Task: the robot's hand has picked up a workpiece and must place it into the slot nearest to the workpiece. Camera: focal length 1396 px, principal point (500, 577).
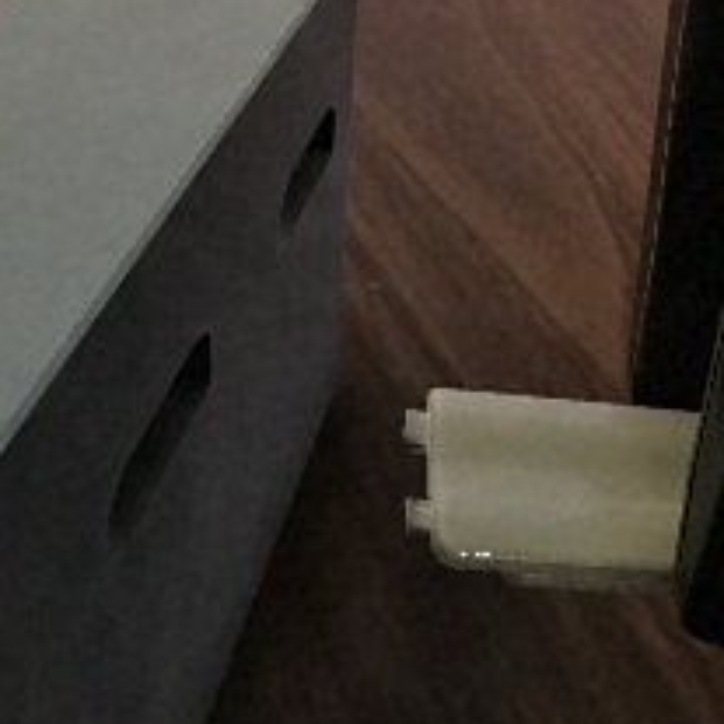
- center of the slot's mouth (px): (165, 434)
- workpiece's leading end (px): (405, 471)
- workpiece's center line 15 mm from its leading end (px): (592, 486)
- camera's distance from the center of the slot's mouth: 11.3 cm
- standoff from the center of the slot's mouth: 19 mm
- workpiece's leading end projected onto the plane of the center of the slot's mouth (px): (166, 432)
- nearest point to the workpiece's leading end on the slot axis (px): (404, 473)
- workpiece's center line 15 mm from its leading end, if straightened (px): (594, 501)

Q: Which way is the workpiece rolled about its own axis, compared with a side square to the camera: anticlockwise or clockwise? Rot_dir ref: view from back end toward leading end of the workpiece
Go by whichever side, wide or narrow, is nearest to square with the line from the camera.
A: anticlockwise

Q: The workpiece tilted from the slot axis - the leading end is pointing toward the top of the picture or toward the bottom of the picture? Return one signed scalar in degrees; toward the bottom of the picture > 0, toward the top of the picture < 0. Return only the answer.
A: 4

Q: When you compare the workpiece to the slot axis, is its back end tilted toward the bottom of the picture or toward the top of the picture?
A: up

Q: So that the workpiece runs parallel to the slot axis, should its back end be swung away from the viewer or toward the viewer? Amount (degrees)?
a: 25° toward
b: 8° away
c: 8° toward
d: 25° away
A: c
